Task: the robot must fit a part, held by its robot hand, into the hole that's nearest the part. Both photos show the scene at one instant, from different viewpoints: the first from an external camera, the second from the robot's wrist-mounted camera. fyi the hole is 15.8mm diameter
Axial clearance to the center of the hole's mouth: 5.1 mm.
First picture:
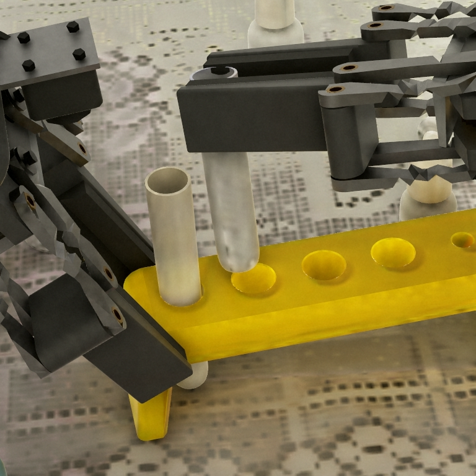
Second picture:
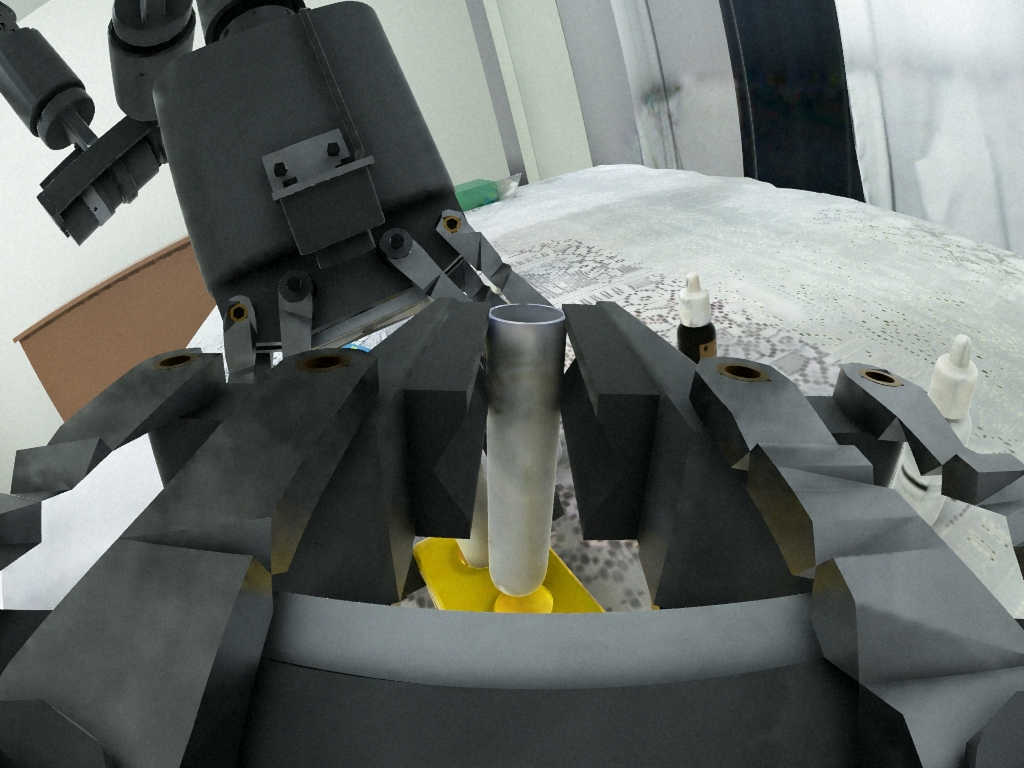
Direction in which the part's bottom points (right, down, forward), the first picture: [0.13, 0.90, 0.42]
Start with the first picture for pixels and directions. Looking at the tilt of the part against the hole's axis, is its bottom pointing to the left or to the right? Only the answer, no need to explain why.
Right
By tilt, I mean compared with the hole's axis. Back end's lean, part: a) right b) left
b
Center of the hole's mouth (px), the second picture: [523, 605]
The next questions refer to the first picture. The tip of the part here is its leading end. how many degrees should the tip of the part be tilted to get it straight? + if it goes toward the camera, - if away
-16.3°
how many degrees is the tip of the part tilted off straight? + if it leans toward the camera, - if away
+16.3°
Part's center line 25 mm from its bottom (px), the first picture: [231, 206]
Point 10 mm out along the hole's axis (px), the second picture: [515, 586]
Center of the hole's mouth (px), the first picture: [253, 277]
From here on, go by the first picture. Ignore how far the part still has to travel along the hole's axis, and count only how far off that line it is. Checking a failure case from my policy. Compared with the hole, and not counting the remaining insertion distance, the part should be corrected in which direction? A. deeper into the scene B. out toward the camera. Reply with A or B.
B
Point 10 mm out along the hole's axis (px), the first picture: [252, 258]
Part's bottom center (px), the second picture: [517, 582]
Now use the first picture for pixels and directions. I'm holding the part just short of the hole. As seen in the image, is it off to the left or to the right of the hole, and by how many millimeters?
To the left, 4.6 mm
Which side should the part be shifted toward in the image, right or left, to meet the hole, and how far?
Right, 4.6 mm
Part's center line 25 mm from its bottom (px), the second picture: [520, 513]
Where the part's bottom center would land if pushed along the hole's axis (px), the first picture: [241, 276]
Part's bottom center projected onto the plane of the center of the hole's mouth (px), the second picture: [521, 592]
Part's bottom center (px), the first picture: [240, 266]
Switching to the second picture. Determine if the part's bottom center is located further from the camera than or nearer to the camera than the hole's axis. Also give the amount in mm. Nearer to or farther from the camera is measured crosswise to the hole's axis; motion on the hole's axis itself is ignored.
4.6 mm further
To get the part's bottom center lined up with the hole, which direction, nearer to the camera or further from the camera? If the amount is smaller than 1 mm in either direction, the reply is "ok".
Nearer
